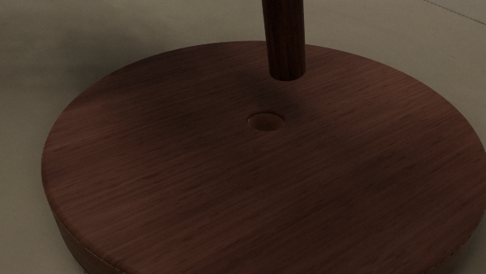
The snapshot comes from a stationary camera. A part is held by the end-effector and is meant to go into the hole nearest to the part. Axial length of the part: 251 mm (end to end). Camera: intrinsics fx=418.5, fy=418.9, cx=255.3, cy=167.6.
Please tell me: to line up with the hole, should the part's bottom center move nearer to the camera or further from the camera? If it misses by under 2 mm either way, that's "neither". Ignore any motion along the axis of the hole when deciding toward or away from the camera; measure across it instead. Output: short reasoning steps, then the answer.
Bottom at [287, 72], hole at [266, 120]
Gap along the axis ≈ 17.1 mm
Pushed straight in, it lands at [284, 117]
Its miss has a component of 3.9 px further from the camera
Scale that way ≈ 1.52 px/mm
Offset = 3.9 / 1.52 = 2.6 mm
Final answer: nearer
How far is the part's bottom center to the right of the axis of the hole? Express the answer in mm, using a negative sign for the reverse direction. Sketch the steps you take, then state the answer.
Bottom at [287, 72], hole at [266, 120]
Gap along the axis ≈ 17.1 mm
Pushed straight in, it lands at [284, 117]
Its miss has a component of 18.3 px to the right
Scale that way ≈ 2.86 px/mm
Offset = 18.3 / 2.86 = 6.4 mm
Final answer: 6.4
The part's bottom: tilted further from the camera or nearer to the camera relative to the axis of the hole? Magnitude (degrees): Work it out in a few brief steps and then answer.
If it were straight, the part would be seen about 64° from end-on
It's seen about 60° from end-on
Its upper end leans 64 - 60 = 4° nearer to the camera, so its bottom points further from the camera
Final answer: further, 4°
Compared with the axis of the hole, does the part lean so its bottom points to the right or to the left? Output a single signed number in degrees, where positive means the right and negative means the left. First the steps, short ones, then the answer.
Bottom at [287, 72]
20 mm back along its center line: [283, 12]
If it were straight, that would be at [292, 10]
The difference has a component of 9.3 px to the left
At about 3.39 px/mm, that's 9.3 / 3.39 = 2.7 mm
Its upper end leans asin(2.7 / 20) = 8° that way, so its bottom points to the right
Final answer: 8
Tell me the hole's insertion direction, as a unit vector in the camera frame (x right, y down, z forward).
[-0.02, 0.78, 0.62]
